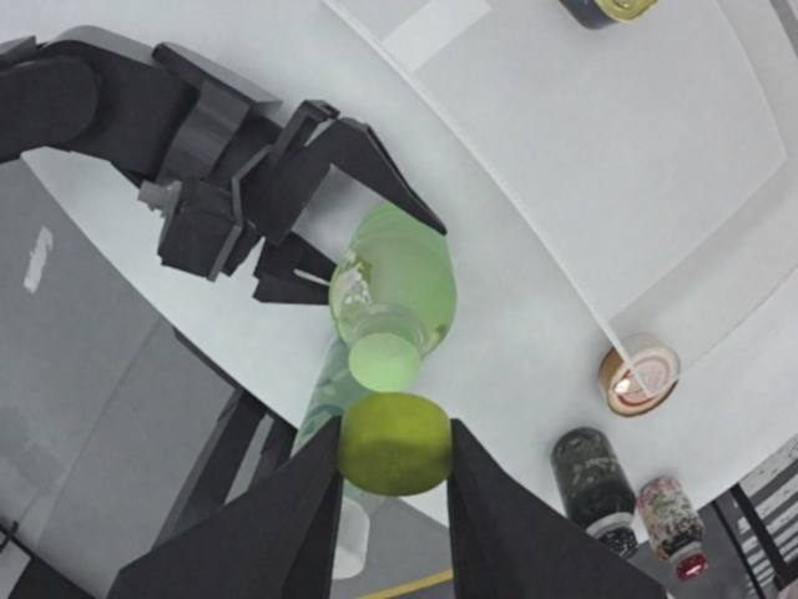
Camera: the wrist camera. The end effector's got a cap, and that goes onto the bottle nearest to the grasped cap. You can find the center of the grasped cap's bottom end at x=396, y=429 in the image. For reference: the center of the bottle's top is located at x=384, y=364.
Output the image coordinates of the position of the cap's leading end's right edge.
x=450, y=433
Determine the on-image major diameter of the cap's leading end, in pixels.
110
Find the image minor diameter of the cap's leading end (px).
68
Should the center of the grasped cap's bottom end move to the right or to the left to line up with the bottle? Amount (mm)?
5.5 mm left
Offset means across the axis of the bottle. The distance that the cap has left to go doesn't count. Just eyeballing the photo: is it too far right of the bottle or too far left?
It's too far right.
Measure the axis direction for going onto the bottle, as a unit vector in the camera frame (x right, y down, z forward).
[0.04, -0.43, 0.90]
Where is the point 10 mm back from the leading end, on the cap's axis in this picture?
x=394, y=459
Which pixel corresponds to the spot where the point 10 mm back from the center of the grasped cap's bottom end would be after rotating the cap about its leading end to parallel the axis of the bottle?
x=394, y=456
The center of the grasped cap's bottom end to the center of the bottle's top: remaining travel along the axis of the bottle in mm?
36.3 mm
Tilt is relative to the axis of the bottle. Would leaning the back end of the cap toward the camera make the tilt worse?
No
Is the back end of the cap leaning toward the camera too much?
No
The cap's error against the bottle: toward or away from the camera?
Toward
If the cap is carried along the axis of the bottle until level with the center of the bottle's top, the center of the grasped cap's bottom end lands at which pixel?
x=400, y=357
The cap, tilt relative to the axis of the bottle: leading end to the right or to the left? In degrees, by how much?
1.1 deg left
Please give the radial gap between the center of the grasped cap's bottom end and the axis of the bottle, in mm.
6.4
